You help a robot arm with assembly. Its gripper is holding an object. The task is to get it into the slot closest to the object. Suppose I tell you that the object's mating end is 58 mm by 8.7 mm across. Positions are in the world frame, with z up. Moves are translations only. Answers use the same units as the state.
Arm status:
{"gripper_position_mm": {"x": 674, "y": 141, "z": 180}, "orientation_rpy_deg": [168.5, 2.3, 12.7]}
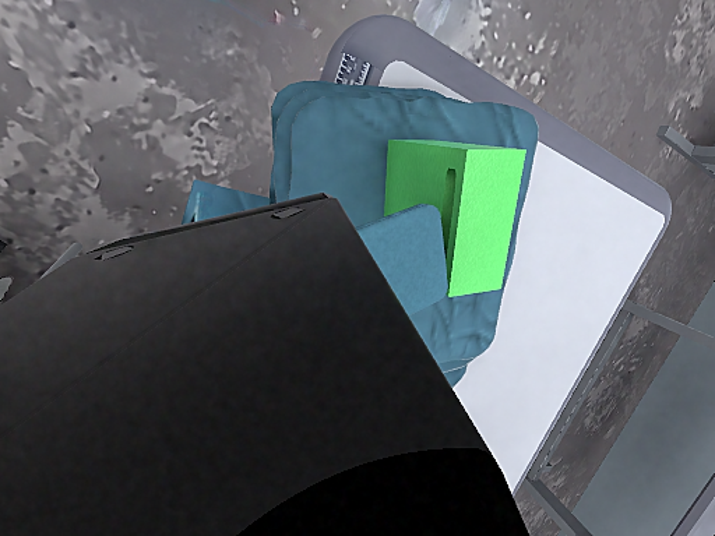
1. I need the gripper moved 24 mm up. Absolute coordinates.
{"x": 674, "y": 141, "z": 204}
